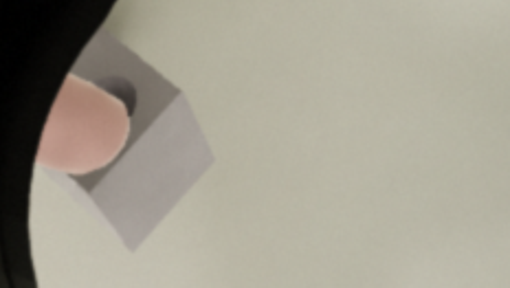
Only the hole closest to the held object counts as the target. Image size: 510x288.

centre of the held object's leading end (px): (110, 143)
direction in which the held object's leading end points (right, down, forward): [0.57, 0.36, 0.74]
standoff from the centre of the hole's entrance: 35.4 mm
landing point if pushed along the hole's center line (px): (152, 206)
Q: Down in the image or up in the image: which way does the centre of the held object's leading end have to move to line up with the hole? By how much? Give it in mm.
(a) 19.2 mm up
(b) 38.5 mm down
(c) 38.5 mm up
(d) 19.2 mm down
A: a
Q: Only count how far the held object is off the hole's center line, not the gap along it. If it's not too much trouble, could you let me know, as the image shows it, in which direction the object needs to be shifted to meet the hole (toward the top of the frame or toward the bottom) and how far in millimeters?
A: Toward the top of the frame, 19.2 mm
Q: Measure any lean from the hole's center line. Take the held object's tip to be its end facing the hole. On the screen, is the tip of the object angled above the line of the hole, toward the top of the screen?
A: Yes
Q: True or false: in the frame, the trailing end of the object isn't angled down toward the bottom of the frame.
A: False
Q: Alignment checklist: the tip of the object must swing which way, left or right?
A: left
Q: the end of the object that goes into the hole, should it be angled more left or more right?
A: left
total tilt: 19.9°
